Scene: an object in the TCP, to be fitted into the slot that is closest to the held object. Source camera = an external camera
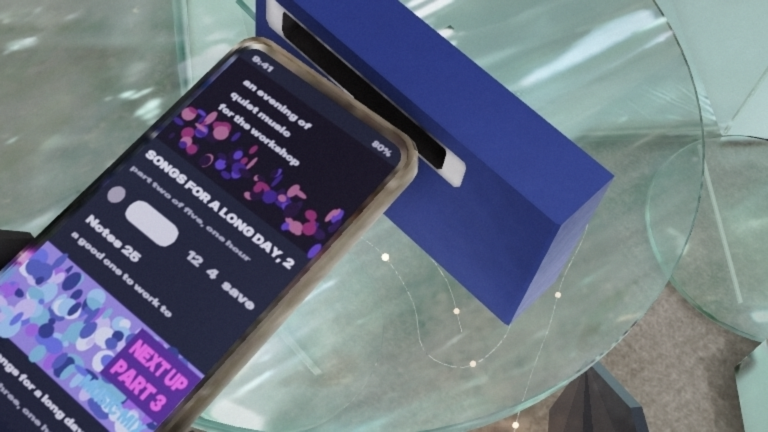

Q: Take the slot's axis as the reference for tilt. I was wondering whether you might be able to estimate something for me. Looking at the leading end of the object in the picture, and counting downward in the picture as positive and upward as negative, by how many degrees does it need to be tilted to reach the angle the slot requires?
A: +10°
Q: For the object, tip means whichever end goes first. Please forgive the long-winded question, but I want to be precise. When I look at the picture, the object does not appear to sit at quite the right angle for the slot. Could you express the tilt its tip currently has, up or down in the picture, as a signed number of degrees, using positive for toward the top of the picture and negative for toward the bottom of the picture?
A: +10°
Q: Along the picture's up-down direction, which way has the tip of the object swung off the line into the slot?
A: Upward
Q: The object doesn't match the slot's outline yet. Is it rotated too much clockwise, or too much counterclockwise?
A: It's rotated too much counterclockwise.
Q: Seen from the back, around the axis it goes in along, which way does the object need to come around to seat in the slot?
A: Clockwise
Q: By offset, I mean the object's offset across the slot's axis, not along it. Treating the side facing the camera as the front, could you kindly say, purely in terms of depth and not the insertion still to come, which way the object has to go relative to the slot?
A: Toward the front
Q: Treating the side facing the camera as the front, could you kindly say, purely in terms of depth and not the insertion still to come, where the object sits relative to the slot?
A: Behind it
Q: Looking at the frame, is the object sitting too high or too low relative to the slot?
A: Too high
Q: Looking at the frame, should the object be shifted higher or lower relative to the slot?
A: Lower
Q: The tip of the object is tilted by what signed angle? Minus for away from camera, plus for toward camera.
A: +7°
